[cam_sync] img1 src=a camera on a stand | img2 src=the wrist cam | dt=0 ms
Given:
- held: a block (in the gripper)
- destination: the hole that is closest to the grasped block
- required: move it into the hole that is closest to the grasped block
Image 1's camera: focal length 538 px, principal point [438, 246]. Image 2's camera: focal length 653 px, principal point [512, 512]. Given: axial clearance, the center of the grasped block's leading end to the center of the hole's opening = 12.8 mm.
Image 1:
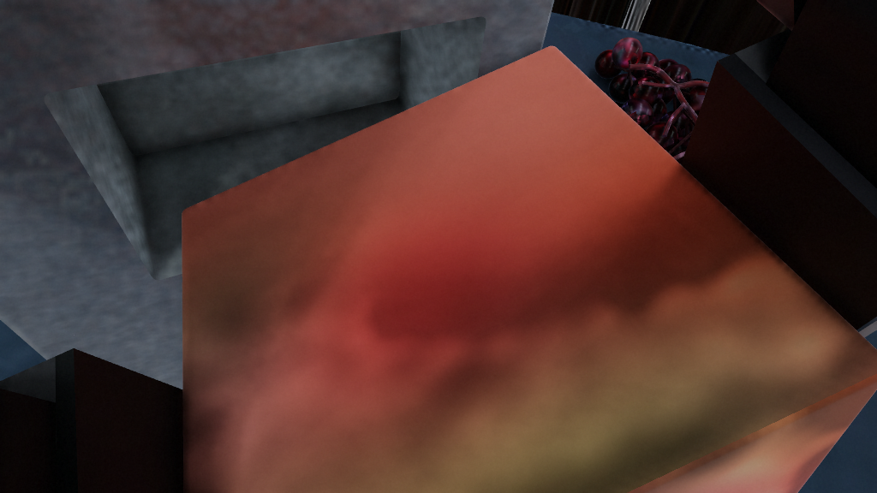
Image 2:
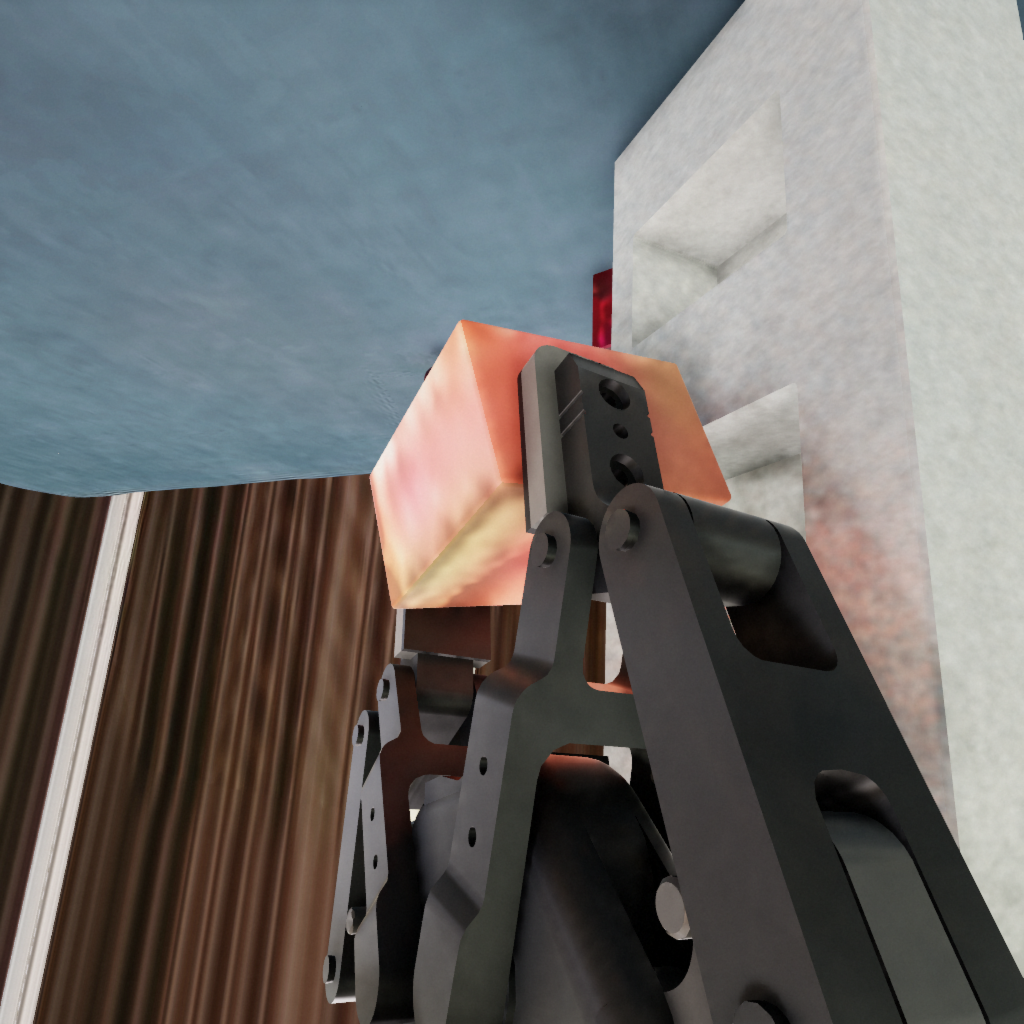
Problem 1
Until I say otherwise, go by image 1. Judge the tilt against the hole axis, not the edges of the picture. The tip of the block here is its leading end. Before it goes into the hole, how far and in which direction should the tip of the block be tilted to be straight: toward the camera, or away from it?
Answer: 11° toward the camera
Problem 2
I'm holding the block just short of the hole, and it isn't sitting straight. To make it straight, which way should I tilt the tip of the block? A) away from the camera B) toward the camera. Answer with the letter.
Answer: B
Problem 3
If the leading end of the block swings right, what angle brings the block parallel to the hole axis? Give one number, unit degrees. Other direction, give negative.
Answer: -4
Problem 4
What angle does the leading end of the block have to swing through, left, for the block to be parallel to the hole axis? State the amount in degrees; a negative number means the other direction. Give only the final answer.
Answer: 4
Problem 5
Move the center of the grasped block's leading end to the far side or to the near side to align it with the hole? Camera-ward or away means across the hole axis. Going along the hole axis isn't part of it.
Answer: Near side
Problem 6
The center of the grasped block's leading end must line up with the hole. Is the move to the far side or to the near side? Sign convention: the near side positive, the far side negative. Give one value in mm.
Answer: 7.2
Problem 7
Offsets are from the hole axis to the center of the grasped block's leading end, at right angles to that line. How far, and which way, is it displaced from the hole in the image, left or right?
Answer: 10.8 mm right
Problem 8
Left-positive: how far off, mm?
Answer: -10.8 mm
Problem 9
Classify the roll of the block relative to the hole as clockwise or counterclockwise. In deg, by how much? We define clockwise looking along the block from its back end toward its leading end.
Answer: Counterclockwise, 17°
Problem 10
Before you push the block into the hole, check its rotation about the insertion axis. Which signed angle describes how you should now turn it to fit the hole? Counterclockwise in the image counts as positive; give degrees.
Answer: -17°
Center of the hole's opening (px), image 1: [308, 158]
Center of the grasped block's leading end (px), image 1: [406, 209]
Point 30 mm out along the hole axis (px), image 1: [371, 302]
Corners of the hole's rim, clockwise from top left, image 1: [38, 94], [487, 15], [459, 193], [154, 281]
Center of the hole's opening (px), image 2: [701, 505]
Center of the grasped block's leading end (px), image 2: [628, 492]
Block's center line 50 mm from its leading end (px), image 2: [449, 484]
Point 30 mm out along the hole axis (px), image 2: [595, 484]
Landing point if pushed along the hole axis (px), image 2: [669, 500]
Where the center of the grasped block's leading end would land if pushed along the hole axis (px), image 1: [379, 158]
